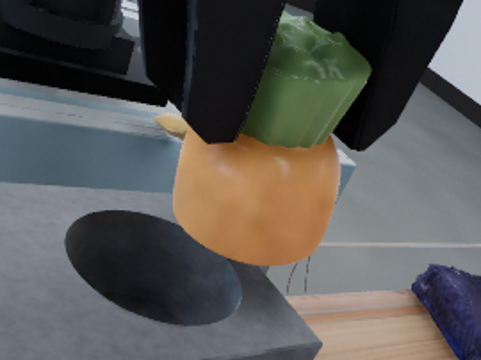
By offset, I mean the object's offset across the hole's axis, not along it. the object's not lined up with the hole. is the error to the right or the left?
to the right
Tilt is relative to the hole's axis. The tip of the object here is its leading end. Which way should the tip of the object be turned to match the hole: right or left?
Left
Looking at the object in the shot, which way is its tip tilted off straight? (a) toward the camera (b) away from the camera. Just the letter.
b
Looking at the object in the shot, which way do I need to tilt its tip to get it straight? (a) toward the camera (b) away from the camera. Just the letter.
a
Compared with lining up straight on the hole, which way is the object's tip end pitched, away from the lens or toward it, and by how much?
Away from the lens, 6°
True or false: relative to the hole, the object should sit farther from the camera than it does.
False
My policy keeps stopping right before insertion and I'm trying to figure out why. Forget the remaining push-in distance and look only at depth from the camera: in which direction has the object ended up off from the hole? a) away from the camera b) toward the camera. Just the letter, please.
a
